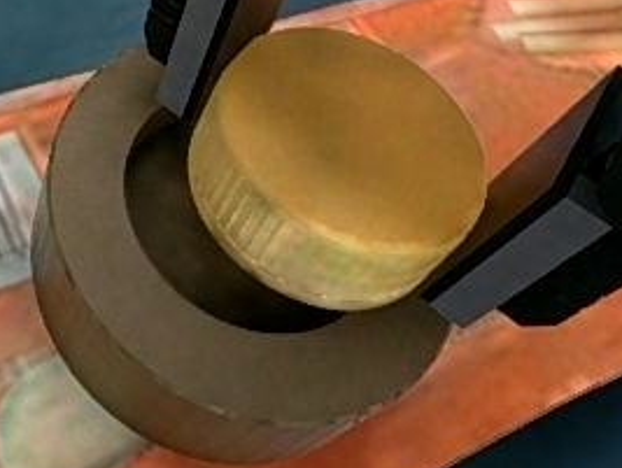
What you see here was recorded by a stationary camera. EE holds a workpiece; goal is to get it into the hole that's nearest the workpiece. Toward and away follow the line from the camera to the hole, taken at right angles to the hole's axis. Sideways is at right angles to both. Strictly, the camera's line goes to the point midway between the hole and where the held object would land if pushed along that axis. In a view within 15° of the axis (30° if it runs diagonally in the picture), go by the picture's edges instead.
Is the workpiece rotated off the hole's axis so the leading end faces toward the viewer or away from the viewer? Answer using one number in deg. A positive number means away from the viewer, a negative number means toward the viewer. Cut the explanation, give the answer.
-4

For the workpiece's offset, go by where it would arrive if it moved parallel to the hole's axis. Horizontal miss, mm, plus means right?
5.9 mm

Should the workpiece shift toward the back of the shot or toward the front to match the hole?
Toward the front

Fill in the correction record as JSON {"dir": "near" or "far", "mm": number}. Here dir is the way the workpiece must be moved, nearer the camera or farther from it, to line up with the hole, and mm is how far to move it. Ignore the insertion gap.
{"dir": "near", "mm": 6.1}
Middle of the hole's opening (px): [253, 198]
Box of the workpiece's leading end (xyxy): [187, 84, 437, 311]
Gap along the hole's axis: 3.2 mm
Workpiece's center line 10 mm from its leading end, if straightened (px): [334, 157]
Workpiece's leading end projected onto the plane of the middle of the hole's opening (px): [304, 195]
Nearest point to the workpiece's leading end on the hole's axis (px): [259, 189]
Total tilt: 4°
